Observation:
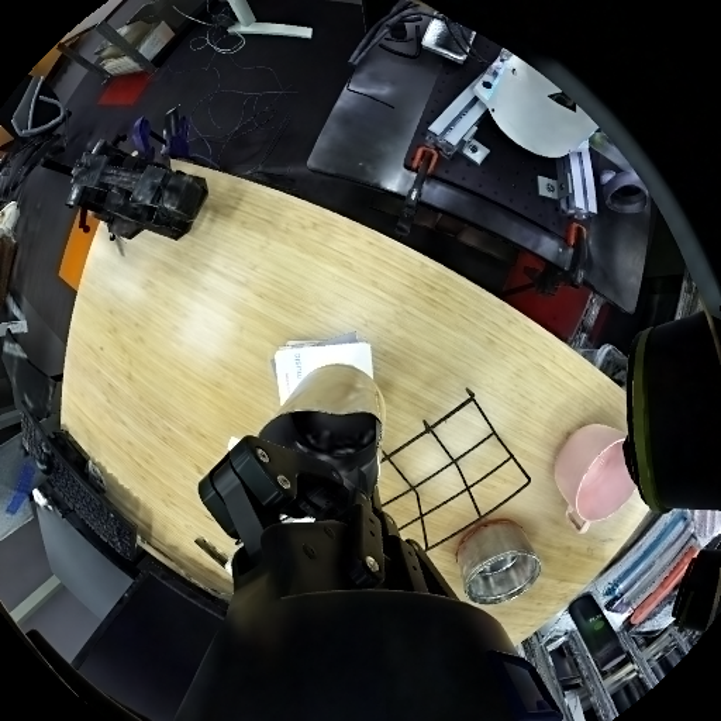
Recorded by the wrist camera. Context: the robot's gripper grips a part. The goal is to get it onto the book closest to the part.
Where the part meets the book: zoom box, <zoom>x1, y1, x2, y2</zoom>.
<zoom>190, 240, 440, 490</zoom>
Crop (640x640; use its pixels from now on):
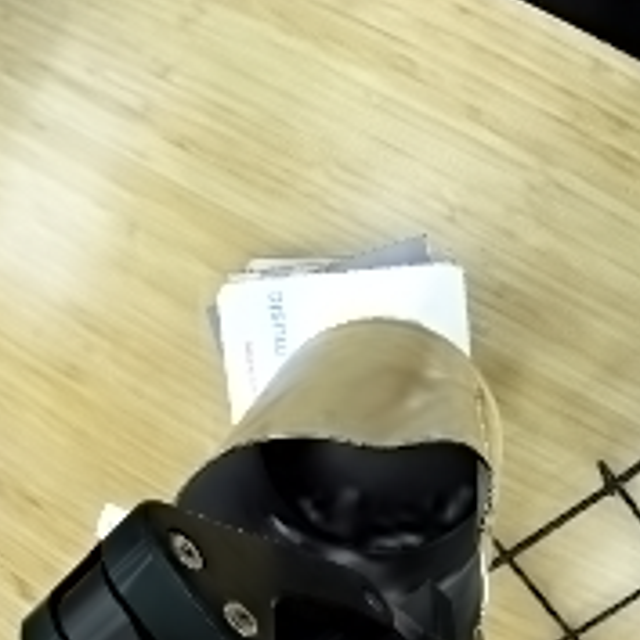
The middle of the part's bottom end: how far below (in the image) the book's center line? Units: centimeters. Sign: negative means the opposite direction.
-0.2
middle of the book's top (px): x=346, y=384
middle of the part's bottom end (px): x=377, y=439
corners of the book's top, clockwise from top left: x=214, y=283, x=462, y=262, x=480, y=482, x=243, y=491
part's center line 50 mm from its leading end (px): x=347, y=506
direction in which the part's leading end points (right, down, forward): [0.07, -0.17, 0.98]
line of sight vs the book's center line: 18°
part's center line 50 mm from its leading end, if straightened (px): x=346, y=501
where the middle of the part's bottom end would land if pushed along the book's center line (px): x=405, y=381
